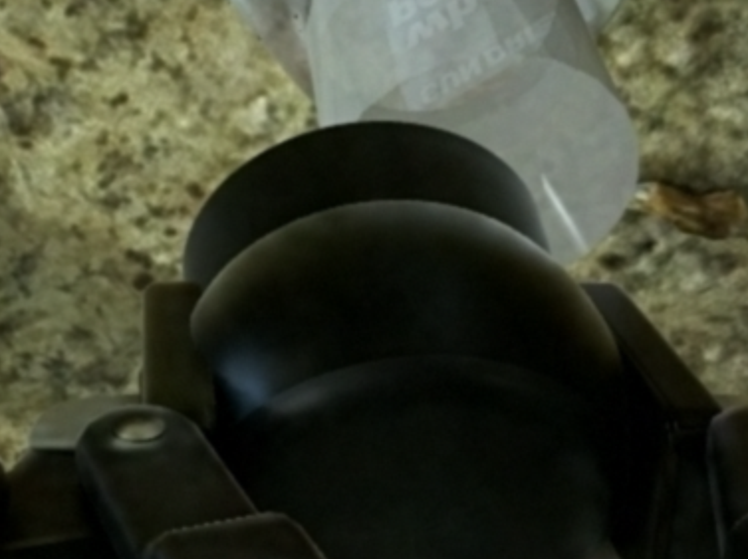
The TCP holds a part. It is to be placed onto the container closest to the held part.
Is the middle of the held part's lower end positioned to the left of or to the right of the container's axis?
Left
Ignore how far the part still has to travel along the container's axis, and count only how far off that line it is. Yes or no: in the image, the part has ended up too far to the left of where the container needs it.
Yes
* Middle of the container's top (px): [482, 183]
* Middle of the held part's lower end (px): [361, 266]
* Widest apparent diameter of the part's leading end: 364 px
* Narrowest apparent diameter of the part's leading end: 270 px
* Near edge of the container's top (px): [458, 57]
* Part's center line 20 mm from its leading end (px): [382, 374]
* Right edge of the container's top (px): [641, 148]
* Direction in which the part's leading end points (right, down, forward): [0.01, -0.61, 0.79]
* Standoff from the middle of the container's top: 12 mm
